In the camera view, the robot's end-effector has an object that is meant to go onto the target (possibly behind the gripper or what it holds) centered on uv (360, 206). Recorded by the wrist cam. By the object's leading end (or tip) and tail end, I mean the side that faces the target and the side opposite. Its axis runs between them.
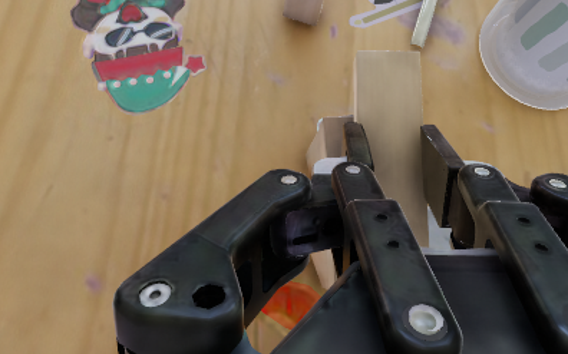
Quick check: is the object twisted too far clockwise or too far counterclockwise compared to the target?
clockwise
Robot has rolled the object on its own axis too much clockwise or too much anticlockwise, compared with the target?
clockwise
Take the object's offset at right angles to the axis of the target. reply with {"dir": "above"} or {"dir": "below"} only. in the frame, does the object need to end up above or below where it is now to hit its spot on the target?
{"dir": "below"}
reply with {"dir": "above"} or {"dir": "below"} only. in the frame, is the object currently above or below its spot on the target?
{"dir": "above"}
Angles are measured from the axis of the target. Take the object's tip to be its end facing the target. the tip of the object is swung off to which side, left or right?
right
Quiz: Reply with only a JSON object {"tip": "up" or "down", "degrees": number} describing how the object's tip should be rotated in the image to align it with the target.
{"tip": "down", "degrees": 7}
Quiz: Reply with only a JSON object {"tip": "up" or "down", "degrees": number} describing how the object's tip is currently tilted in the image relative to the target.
{"tip": "up", "degrees": 7}
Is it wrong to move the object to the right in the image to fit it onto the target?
Yes
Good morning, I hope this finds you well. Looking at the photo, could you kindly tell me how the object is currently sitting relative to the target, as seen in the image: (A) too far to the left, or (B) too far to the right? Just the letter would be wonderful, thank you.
B
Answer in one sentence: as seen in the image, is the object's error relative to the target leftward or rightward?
Its error is rightward.
